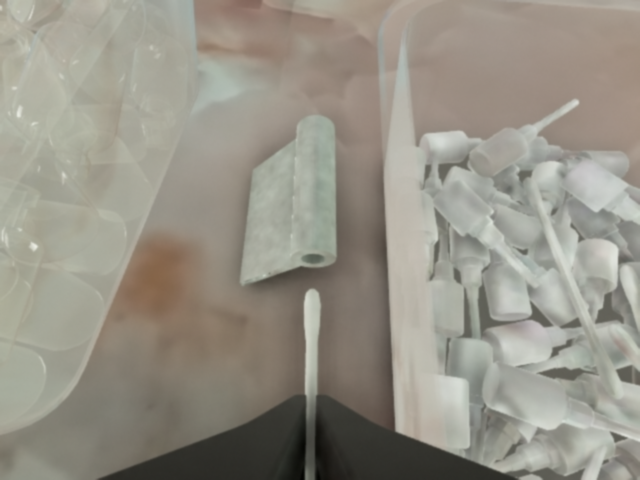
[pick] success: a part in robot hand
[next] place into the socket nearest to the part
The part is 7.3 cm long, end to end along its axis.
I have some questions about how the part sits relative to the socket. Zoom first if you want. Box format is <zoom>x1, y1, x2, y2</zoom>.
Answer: <zoom>190, 240, 410, 460</zoom>
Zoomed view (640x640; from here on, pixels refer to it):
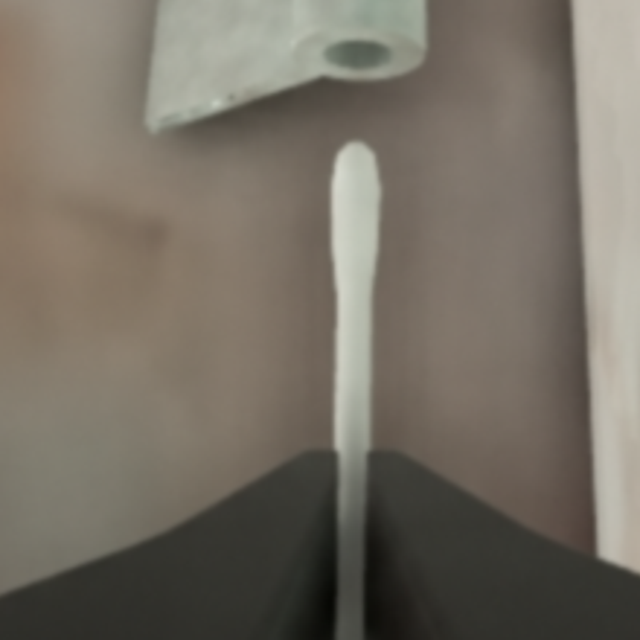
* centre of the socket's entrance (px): (359,55)
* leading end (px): (356,143)
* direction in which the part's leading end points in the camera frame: [0.00, -0.95, 0.32]
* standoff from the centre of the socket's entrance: 9.9 mm
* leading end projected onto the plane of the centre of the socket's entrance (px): (358,40)
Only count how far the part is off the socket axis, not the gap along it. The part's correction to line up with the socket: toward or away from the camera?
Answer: Away
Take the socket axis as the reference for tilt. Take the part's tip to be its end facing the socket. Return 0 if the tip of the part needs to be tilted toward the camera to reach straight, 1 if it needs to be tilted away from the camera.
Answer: 1
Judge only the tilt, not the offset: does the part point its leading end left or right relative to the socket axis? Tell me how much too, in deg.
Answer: 0°
